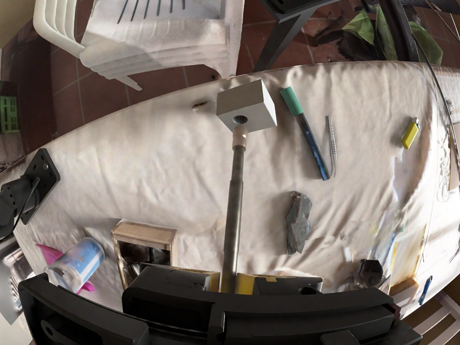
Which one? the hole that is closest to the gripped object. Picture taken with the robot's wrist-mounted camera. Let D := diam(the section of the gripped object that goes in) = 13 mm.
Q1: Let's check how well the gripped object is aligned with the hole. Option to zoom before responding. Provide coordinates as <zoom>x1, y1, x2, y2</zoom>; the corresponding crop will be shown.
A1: <zoom>200, 100, 300, 200</zoom>
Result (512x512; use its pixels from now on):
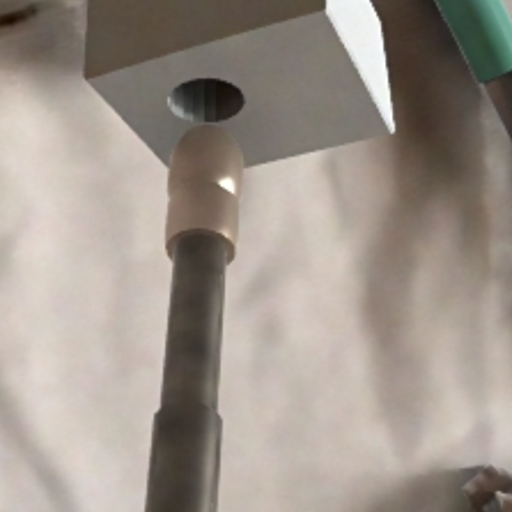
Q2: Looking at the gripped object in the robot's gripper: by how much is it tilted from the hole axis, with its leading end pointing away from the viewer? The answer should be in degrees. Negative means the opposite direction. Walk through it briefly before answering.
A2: If it were straight, the gripped object would be seen about 56° from end-on
It's seen about 45° from end-on
Its back end leans 56 - 45 = 11° toward the viewer, so its leading end points away from the viewer
Answer: 11
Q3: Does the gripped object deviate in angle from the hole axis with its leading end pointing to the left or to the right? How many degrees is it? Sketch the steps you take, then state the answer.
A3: Leading end at (208, 140)
50 mm back along its center line: (191, 376)
If it were straight, that would be at (212, 403)
The difference has a component of 20.0 px to the left
At about 6.41 px/mm, that's 20.0 / 6.41 = 3.1 mm
Its back end leans asin(3.1 / 50) = 4° that way, so its leading end points to the right
Answer: right, 4°
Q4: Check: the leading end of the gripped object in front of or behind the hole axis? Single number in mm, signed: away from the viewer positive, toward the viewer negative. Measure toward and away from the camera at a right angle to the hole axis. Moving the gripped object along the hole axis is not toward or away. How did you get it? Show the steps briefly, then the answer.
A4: Leading end at (208, 140), hole at (206, 101)
Gap along the axis ≈ 6.6 mm
Pushed straight in, it lands at (207, 110)
Its miss has a component of 9.5 px away from the viewer
Scale that way ≈ 3.19 px/mm
Offset = 9.5 / 3.19 = 3.0 mm
Answer: 3.0
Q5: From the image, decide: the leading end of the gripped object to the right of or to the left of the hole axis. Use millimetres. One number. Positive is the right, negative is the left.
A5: 0.2
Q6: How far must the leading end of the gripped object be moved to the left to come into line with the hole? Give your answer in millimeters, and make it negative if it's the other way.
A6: 0.2
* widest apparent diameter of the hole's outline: 76 px
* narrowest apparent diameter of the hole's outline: 45 px
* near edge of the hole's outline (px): (205, 77)
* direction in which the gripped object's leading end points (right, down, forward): [0.08, -0.84, 0.53]
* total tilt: 11°
